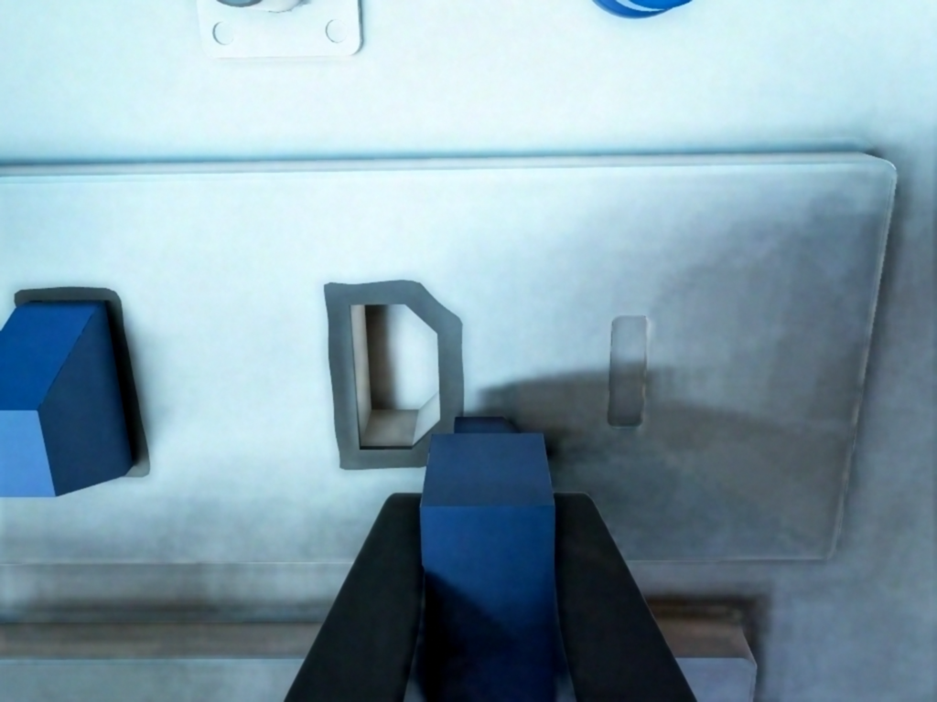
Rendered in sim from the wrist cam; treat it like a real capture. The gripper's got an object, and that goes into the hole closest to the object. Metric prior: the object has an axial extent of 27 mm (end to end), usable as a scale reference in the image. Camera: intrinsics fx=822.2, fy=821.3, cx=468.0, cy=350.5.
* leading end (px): (488, 480)
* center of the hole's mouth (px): (396, 379)
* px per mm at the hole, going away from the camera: 7.8
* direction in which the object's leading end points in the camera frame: [0.02, -0.29, 0.96]
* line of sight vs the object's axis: 26 degrees
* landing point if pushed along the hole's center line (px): (488, 474)
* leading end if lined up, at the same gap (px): (395, 384)

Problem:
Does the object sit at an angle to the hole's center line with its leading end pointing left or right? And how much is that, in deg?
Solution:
right, 1 degree

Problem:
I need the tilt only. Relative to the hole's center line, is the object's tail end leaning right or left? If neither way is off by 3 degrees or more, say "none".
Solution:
none

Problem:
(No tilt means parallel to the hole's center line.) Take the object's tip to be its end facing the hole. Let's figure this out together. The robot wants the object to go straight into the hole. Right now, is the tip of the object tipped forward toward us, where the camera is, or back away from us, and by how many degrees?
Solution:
Back away from us, 4 degrees.

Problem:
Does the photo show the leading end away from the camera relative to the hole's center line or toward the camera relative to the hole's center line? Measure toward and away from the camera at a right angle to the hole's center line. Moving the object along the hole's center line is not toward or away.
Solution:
away

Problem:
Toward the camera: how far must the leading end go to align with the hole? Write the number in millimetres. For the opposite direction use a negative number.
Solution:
11

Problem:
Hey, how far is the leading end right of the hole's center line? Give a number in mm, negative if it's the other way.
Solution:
12

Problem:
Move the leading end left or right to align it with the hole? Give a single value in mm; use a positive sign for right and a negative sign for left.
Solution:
-12
